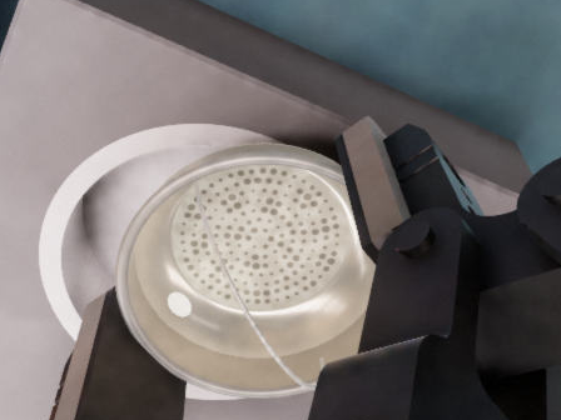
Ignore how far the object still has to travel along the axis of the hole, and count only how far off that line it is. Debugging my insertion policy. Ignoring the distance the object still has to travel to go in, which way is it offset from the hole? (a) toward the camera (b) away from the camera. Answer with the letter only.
a
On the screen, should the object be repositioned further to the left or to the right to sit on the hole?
It should be repositioned further to the left.
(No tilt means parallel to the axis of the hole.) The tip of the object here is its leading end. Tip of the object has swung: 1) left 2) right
1
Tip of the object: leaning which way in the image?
Left
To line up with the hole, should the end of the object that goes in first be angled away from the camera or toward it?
toward
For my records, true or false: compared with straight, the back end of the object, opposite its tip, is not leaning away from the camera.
True
